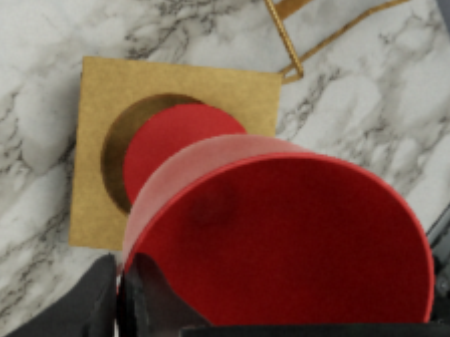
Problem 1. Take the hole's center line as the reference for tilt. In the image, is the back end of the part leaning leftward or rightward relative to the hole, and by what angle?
Rightward, 5°

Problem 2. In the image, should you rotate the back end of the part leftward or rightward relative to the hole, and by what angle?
Leftward, 5°

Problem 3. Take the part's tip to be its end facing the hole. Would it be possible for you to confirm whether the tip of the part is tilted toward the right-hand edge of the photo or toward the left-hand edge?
It is tilted toward the left-hand edge.

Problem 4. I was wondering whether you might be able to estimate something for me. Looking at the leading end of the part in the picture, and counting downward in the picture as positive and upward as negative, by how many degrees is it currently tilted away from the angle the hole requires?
-13°

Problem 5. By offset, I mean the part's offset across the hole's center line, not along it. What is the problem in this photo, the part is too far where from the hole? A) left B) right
B

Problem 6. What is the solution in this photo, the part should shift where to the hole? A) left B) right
A

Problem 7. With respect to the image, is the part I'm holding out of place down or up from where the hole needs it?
down

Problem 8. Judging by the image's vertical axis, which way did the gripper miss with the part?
Down

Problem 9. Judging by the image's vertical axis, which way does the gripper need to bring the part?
Up
